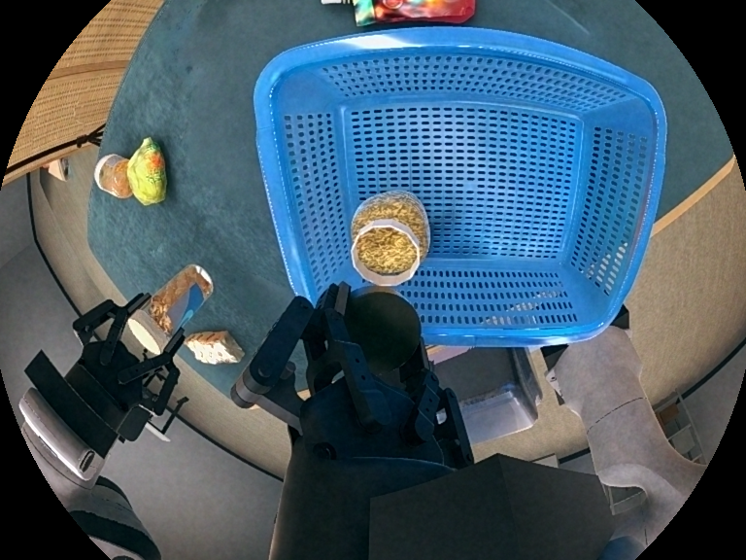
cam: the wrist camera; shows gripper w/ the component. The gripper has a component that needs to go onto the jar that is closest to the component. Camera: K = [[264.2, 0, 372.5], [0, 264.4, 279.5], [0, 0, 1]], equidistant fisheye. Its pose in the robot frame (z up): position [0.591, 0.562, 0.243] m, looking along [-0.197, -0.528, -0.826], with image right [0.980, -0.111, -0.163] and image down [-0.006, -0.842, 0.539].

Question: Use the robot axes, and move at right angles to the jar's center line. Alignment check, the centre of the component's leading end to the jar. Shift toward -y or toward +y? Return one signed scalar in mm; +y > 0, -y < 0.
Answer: 30.0

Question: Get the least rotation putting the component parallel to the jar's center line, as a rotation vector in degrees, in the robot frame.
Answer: [15, -22, 0]

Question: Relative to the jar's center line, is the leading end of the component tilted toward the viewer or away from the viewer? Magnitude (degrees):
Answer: 22 deg away

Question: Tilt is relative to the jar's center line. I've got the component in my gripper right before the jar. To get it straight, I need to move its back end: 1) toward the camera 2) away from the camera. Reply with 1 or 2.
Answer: 2

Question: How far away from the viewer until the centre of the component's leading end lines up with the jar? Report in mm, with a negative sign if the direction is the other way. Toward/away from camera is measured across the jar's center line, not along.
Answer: -30.3

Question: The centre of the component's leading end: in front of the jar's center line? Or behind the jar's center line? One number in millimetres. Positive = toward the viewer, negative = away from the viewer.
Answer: -30.3

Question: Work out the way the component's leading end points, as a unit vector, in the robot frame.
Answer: [-0.37, -0.26, -0.89]

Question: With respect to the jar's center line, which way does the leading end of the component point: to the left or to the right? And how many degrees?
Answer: 16 deg left

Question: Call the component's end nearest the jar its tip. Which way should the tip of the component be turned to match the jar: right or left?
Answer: Right

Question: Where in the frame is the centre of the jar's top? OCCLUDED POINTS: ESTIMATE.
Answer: [384, 257]

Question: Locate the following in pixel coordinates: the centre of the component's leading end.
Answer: [372, 326]

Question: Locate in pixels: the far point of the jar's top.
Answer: [378, 285]

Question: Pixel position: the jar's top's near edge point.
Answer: [392, 225]

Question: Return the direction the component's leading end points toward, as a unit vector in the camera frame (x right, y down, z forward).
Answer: [-0.18, -0.26, 0.95]

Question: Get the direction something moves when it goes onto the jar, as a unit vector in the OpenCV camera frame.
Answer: [0.16, -0.54, 0.83]

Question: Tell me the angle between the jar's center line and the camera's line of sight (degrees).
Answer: 29

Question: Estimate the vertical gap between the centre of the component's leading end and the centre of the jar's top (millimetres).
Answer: 50.9

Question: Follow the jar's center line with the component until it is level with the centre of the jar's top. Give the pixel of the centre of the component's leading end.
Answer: [381, 287]
